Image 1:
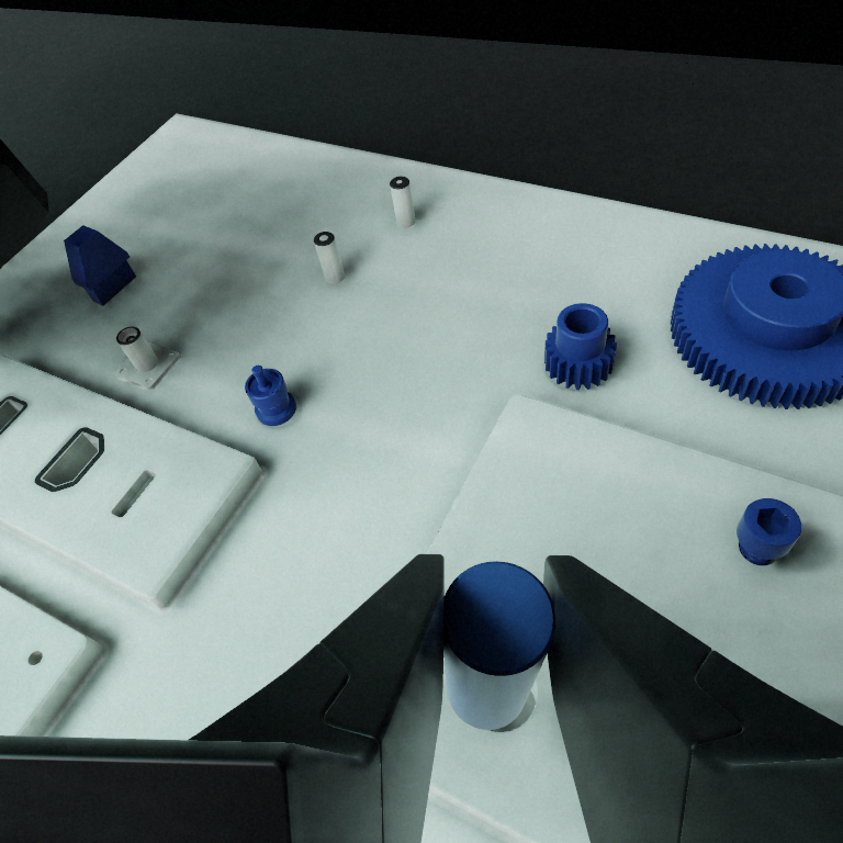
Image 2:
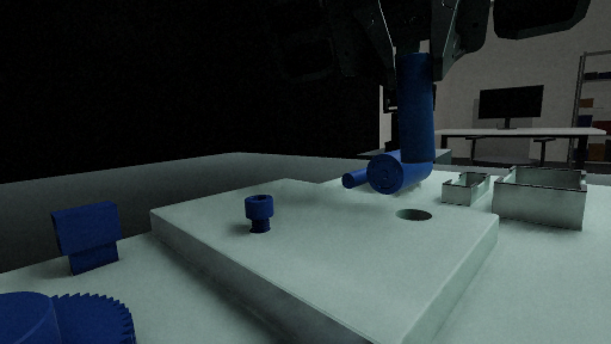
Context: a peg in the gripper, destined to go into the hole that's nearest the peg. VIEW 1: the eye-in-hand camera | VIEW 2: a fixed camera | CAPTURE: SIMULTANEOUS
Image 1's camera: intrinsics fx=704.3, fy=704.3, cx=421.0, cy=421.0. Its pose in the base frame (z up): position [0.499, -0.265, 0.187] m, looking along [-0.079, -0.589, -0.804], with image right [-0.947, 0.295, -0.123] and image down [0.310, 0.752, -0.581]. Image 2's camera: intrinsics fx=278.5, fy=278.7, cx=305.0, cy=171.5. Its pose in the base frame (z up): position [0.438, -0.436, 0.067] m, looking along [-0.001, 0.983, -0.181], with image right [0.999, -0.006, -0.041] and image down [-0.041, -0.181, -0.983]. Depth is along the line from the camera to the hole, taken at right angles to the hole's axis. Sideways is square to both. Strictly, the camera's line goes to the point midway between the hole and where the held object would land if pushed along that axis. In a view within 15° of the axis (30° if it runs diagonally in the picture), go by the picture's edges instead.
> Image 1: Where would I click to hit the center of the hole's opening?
[499, 692]
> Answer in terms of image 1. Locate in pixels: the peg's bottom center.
[486, 686]
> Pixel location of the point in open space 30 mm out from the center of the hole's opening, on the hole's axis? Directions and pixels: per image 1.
[494, 649]
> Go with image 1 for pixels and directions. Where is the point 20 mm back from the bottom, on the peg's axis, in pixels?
[490, 663]
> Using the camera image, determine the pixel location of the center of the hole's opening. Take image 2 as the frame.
[412, 214]
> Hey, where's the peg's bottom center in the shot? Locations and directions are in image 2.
[417, 162]
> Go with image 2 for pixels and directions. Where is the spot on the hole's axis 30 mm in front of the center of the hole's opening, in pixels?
[414, 152]
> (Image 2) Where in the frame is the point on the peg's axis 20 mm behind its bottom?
[415, 120]
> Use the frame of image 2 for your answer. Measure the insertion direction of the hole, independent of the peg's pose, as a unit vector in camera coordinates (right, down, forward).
[0.04, 0.98, 0.18]
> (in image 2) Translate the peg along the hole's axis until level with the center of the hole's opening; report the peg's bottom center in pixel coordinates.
[416, 211]
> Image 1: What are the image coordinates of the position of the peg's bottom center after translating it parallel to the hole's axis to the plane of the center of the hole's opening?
[491, 717]
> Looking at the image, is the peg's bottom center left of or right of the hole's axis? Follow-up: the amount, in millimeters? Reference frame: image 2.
1.6 mm right
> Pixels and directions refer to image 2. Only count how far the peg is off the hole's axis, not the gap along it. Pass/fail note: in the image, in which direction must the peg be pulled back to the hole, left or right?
Left
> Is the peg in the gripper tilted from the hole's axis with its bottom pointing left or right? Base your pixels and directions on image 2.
Right
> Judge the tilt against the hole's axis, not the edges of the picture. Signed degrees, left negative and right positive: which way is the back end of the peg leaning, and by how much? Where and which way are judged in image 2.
-5°
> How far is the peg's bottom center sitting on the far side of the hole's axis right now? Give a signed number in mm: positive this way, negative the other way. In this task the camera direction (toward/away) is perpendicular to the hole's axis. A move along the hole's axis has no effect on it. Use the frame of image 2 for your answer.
5.6
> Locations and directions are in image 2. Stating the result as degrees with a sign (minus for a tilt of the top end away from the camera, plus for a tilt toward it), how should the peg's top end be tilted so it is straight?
+4°
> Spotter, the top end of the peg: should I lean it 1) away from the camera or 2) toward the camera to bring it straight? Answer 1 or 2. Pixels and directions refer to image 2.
2
